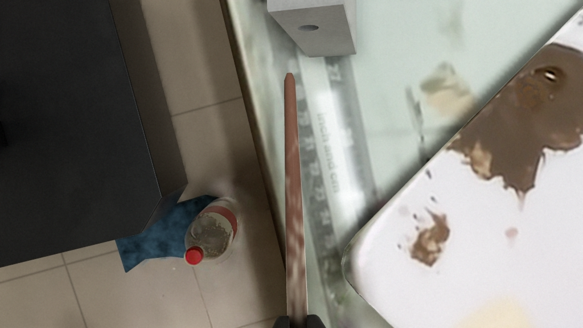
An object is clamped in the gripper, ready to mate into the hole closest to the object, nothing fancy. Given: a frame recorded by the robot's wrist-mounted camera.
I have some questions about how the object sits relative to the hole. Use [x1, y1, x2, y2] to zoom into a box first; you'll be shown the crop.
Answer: [210, 0, 400, 190]
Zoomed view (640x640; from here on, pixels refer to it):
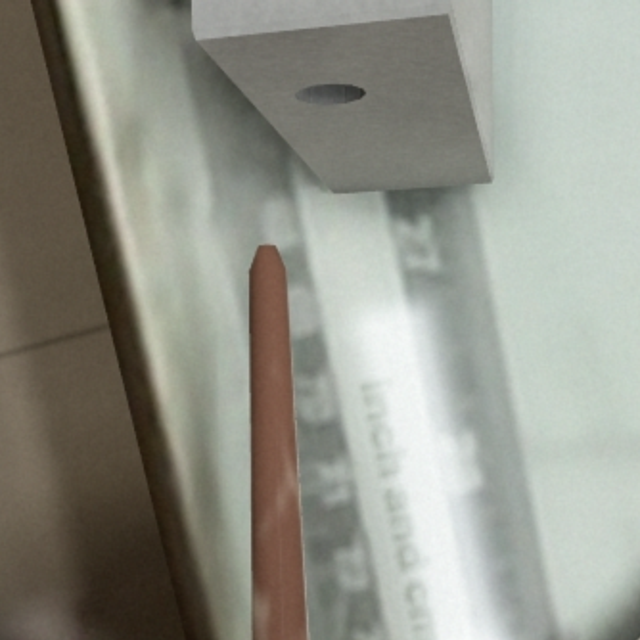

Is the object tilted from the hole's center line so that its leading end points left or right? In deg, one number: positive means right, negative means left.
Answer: -0.8

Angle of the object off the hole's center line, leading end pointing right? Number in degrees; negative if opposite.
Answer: -0.8
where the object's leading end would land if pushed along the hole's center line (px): (263, 99)

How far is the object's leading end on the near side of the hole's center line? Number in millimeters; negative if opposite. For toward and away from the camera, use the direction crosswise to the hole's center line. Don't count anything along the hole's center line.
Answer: -0.8
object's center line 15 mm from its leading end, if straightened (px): (271, 426)
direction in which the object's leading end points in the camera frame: [-0.03, -1.00, -0.01]
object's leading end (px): (267, 246)
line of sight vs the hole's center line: 74.2°
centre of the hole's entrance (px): (330, 94)

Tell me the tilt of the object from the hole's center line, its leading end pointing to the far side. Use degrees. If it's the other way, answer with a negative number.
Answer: 3.9

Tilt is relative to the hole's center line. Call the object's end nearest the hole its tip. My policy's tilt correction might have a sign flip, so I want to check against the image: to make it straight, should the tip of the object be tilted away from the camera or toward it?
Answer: The tip should be tilted toward the camera.

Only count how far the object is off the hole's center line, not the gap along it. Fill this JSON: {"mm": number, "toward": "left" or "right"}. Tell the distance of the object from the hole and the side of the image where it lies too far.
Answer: {"mm": 5.5, "toward": "left"}
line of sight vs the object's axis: 76.7°
